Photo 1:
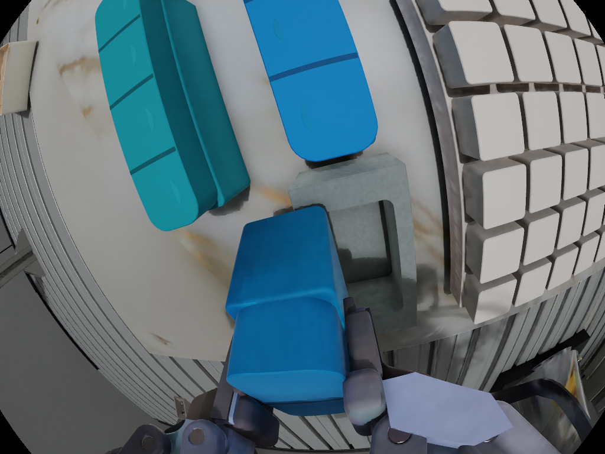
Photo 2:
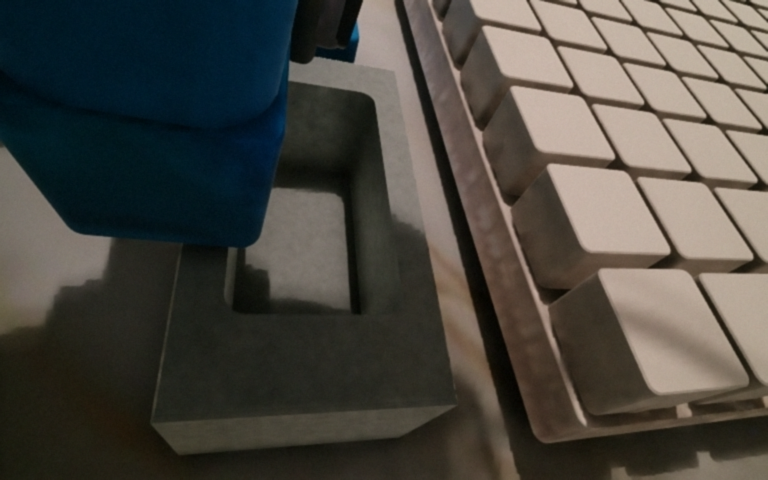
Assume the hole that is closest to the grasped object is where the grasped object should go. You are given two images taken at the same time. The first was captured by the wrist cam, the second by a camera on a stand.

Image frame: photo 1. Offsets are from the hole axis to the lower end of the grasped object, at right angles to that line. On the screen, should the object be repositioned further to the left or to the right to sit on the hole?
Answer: It should be repositioned further to the right.

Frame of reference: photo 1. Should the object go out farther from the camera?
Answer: Yes

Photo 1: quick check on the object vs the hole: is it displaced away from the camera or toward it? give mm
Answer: toward the camera, 5.2 mm

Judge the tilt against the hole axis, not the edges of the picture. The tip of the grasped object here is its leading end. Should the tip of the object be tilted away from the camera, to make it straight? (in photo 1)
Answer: Yes

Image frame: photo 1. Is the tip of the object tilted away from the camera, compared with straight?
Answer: No

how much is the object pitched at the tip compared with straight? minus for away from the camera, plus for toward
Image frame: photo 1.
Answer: +12°

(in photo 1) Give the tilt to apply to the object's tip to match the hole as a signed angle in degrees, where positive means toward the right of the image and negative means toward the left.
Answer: +7°
